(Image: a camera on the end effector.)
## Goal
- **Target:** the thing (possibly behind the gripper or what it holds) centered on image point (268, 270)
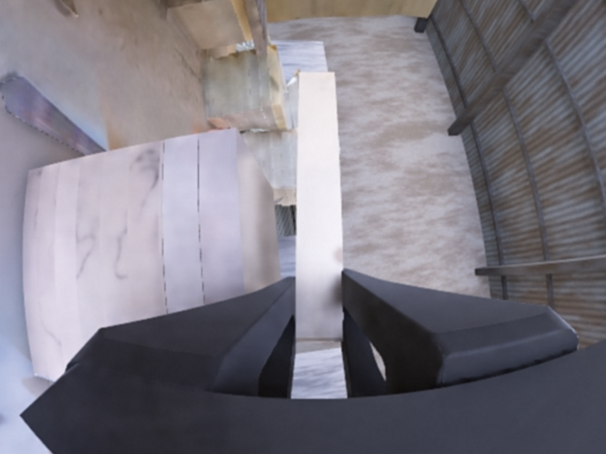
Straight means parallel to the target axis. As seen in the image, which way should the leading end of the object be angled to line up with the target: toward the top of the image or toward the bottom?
bottom

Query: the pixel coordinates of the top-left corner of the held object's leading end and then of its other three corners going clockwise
x=299, y=70, x=306, y=172, x=305, y=328, x=295, y=354

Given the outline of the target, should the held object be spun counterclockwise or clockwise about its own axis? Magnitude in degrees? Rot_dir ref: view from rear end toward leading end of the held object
7.5 deg counterclockwise

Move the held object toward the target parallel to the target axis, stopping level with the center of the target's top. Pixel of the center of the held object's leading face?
x=264, y=232

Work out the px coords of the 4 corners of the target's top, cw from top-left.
x=235, y=124, x=273, y=190, x=288, y=346, x=262, y=420

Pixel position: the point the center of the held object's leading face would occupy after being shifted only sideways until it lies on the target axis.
x=306, y=266

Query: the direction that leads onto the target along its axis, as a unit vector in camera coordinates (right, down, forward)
[-0.99, 0.10, 0.00]

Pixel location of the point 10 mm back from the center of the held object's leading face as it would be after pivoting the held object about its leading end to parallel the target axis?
x=323, y=226

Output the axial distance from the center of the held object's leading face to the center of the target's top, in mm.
19

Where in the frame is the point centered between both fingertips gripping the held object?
x=317, y=289

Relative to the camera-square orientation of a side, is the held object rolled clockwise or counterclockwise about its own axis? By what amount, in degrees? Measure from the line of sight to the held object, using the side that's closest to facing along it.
13.9 deg clockwise

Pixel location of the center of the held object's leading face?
x=302, y=228
